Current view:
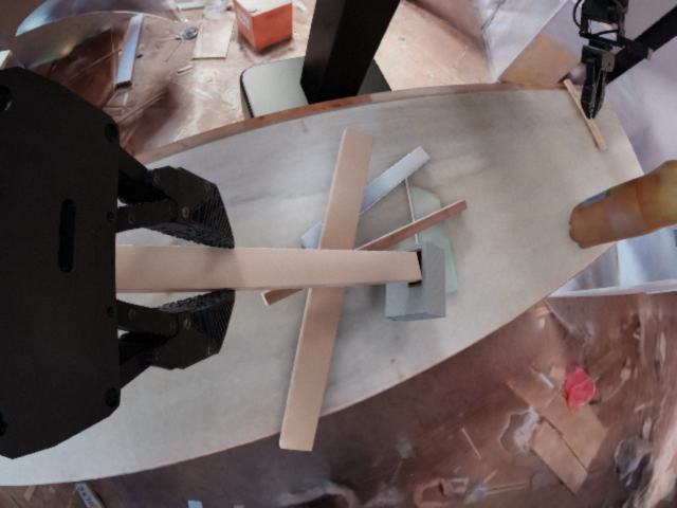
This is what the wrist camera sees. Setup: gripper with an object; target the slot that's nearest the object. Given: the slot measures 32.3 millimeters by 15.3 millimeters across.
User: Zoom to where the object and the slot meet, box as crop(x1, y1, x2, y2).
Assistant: crop(320, 190, 450, 320)
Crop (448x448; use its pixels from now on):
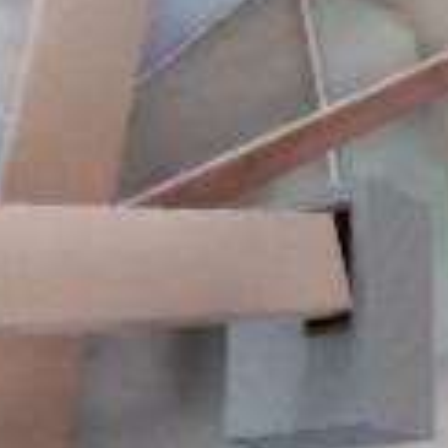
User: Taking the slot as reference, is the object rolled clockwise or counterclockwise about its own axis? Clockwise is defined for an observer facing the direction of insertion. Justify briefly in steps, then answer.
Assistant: Across its leading end, its midline runs from (318, 218) to (339, 313)
Matched to the slot, that would run from (322, 216) to (336, 314)
So it's rolled about 5° counterclockwise
=> counterclockwise
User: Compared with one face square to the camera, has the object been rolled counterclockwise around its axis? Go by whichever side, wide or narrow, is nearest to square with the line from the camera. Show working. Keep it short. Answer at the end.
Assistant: Across its leading end, its midline runs from (318, 218) to (339, 313)
Square to the camera, that would run from (328, 215) to (330, 314)
So it's rolled about 15° counterclockwise
=> yes
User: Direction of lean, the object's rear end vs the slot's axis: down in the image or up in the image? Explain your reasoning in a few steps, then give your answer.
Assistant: Leading end at (329, 265)
50 mm back along its center line: (194, 267)
If it were straight, that would be at (201, 219)
The difference has a component of 48.4 px down in the image
At about 4.13 px/mm, that's 48.4 / 4.13 = 11.7 mm
Its rear end leans asin(11.7 / 50) = 14° that way, so its leading end points up in the image
=> down
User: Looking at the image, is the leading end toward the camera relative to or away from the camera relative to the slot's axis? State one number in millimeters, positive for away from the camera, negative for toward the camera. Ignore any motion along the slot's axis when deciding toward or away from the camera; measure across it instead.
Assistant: -3.1
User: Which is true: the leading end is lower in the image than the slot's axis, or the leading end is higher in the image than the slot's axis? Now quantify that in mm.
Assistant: higher, 1.2 mm
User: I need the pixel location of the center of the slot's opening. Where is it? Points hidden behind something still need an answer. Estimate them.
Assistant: (327, 269)
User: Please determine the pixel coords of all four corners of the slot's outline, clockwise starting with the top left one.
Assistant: (306, 219), (349, 208), (350, 322), (306, 330)
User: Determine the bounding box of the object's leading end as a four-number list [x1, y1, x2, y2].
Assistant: [306, 212, 353, 317]
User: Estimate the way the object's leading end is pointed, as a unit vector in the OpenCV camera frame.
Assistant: [0.82, 0.01, 0.58]
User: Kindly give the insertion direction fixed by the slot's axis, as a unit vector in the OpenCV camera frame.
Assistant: [0.78, 0.25, 0.58]
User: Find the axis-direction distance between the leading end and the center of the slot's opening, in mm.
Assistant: 3.5 mm
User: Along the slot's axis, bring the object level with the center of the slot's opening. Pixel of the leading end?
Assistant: (337, 268)
